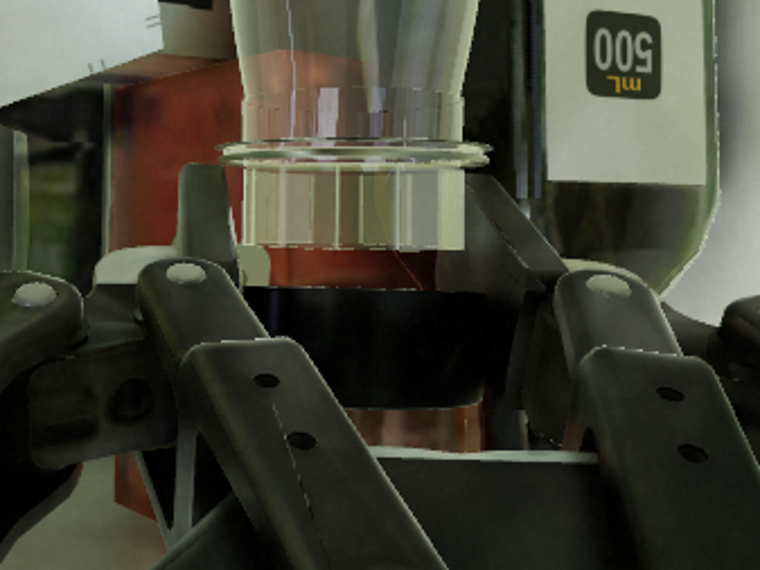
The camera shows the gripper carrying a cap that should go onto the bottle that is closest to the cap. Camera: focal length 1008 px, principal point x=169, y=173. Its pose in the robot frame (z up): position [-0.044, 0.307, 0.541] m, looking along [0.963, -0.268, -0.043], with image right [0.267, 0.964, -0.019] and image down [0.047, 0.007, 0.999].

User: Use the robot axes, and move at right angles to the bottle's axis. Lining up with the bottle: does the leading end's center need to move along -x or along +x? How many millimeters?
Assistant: Unclear from this view: probably between 1 mm -x and 15 mm +x. A closer look or another angle would help.

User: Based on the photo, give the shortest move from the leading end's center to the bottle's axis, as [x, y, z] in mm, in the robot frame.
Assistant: [8.2, -0.4, 0.0]

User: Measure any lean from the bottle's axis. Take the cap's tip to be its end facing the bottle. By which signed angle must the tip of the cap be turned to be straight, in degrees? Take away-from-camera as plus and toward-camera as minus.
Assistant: -4.5°

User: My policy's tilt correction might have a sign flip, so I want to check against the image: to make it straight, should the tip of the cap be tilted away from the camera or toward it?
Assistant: The tip should be tilted toward the camera.

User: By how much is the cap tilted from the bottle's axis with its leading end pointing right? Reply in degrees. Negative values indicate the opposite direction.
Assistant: -0.1

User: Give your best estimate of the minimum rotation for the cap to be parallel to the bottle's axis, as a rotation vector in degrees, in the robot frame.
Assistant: [1, 4, 0]

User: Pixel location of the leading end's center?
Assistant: x=346, y=288

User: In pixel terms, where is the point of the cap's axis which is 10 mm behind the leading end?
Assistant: x=345, y=355

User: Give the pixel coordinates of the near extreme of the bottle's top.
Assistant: x=349, y=249

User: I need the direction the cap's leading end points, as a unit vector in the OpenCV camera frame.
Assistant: [0.03, -0.99, 0.12]

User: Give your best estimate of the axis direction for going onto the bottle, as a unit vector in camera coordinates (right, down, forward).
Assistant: [0.02, -1.00, 0.04]

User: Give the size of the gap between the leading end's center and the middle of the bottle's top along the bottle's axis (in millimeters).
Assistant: 6

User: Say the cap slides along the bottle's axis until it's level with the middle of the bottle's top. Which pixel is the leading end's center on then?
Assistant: x=346, y=247
